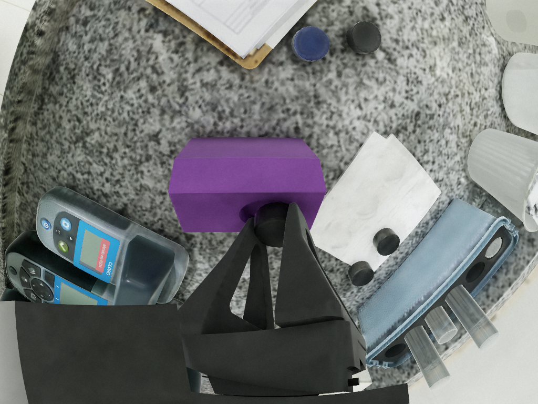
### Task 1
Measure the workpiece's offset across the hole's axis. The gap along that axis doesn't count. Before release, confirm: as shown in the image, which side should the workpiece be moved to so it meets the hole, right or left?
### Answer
Left

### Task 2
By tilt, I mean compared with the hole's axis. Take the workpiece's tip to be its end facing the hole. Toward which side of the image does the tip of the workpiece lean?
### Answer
Right

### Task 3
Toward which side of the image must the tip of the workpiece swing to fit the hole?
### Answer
Left

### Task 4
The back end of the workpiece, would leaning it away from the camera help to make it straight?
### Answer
Yes

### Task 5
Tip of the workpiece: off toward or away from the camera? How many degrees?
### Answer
Away, 12°
